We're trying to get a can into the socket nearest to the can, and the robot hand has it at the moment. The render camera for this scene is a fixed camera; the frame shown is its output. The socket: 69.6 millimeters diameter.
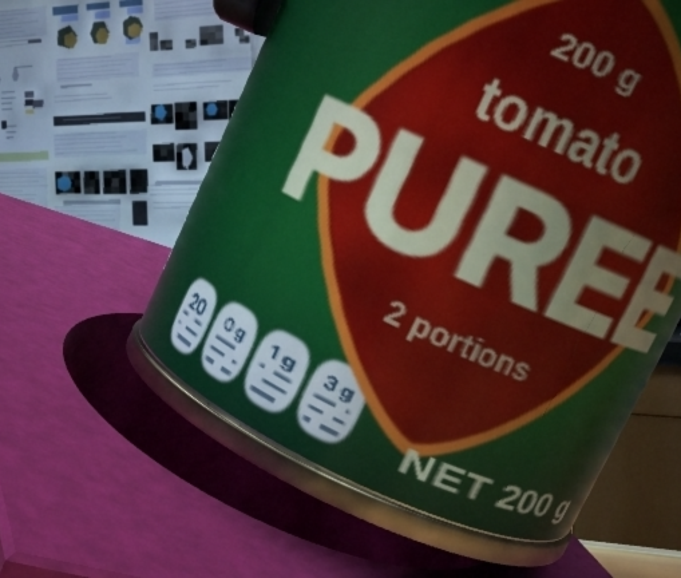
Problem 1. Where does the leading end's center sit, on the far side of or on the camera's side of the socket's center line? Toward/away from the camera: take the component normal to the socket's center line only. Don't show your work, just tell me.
Camera's side
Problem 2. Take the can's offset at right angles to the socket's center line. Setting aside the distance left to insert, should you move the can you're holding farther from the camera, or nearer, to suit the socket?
Farther
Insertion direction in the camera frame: [-0.39, 0.88, 0.26]
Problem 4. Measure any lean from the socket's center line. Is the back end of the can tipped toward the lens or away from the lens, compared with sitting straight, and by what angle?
Away from the lens, 5.5°
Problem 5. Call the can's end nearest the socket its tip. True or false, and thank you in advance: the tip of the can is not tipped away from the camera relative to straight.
True
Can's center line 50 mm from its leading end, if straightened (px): (502, 111)
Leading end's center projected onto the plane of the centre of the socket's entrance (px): (329, 465)
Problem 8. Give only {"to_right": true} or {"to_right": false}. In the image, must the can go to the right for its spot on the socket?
{"to_right": false}
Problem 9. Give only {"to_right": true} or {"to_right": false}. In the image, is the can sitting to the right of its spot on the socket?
{"to_right": true}
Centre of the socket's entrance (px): (285, 426)
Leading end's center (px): (342, 438)
